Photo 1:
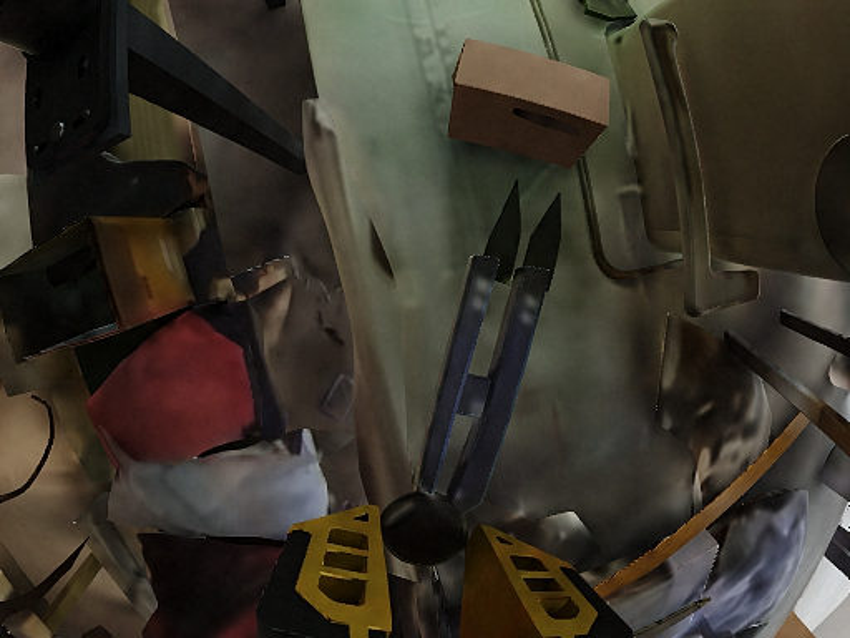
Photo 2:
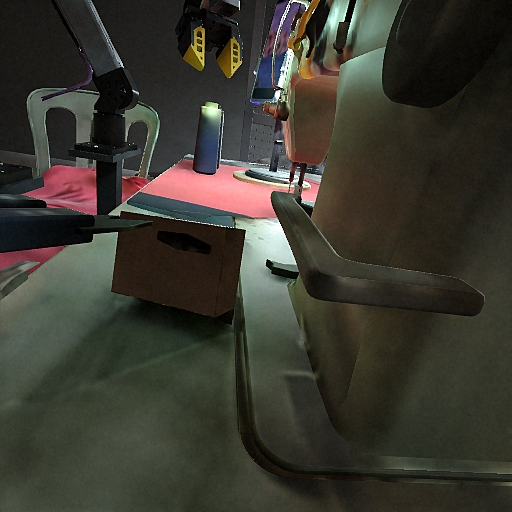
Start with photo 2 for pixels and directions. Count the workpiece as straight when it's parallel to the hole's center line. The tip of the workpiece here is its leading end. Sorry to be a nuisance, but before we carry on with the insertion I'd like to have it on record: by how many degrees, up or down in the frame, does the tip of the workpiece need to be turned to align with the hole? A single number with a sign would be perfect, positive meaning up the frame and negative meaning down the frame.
-6°
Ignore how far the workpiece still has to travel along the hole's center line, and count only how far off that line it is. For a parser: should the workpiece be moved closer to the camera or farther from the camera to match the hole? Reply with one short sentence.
It should be moved closer to the camera.
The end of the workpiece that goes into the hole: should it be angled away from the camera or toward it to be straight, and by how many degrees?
Away from the camera, 3°
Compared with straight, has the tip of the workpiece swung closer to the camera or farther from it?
closer
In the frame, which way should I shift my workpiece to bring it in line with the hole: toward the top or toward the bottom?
bottom
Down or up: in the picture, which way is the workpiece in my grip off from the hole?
up
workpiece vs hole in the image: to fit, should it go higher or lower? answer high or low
low
